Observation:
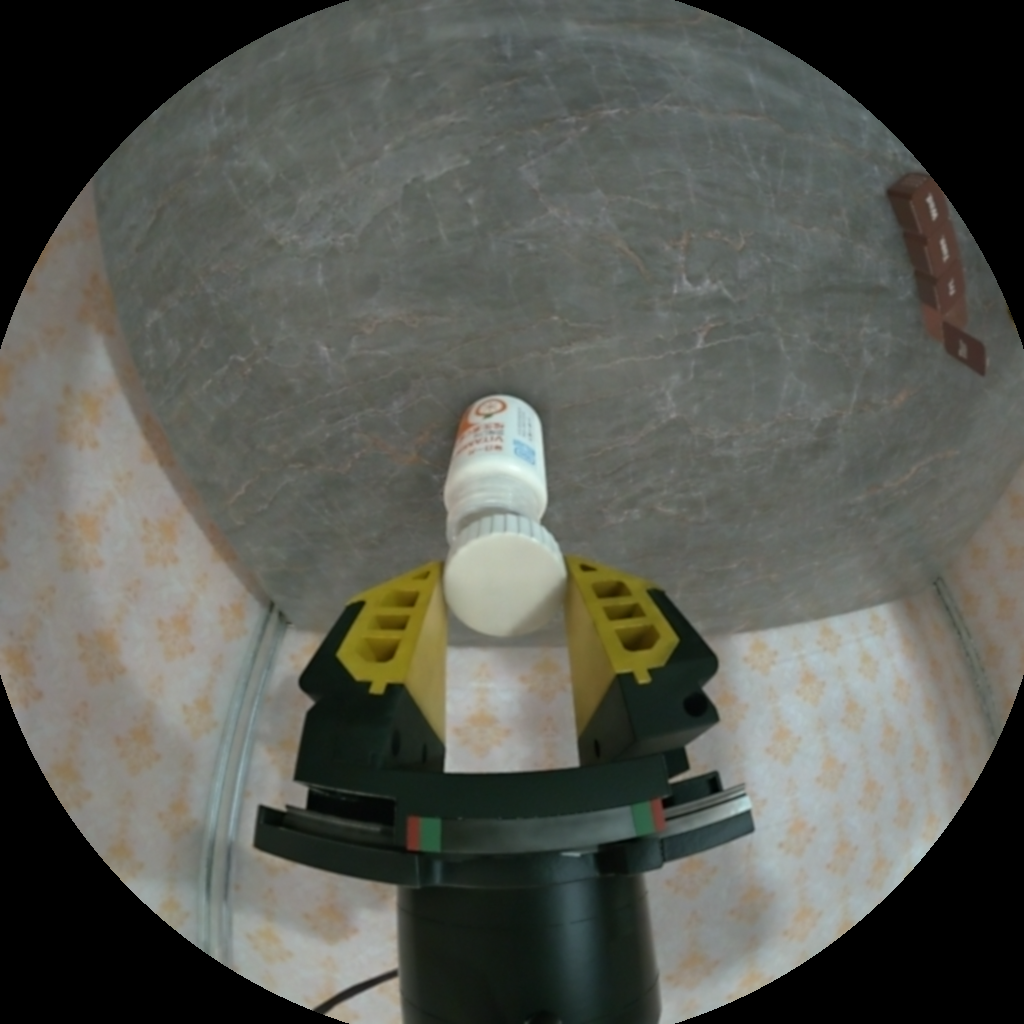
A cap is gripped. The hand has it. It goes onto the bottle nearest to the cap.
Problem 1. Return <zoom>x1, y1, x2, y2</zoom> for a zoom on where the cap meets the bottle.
<zoom>430, 480, 620, 670</zoom>
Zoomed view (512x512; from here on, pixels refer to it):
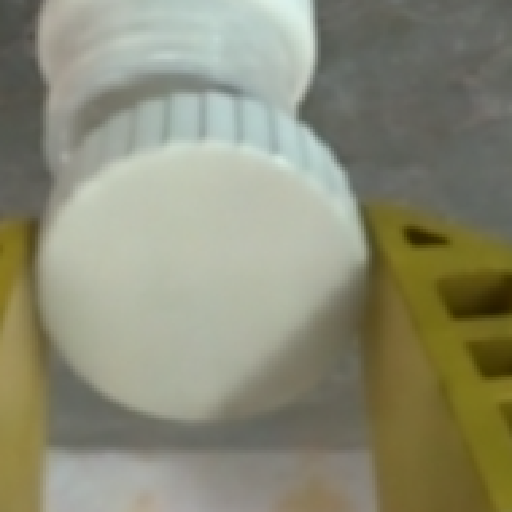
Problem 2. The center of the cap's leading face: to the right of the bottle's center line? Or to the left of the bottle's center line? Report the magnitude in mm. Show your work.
Leading end at [202, 236], bottle at [168, 161]
Gap along the axis ≈ 12.7 mm
Pushed straight on, it lands at [203, 164]
Its miss has a component of 36.0 px right
Scale that way ≈ 7.04 px/mm
Offset = 36.0 / 7.04 = 5.1 mm
Answer: 5.1 mm right
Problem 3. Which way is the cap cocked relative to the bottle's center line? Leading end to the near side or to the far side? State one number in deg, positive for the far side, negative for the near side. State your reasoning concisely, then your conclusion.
If it were straight, the cap would be seen about 53° from end-on
It's seen about 29° from end-on
Its rear end leans 53 - 29 = 24° to the near side, so its leading end points to the far side
Answer: +24
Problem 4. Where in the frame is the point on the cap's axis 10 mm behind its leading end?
[201, 275]
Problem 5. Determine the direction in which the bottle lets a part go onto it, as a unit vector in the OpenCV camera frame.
[0.01, -0.70, 0.71]
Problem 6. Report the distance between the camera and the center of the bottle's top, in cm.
14.2 cm
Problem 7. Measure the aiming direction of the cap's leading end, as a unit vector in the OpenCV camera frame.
[-0.01, -0.36, 0.93]
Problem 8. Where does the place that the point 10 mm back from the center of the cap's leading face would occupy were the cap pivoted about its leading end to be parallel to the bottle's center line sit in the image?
[200, 298]
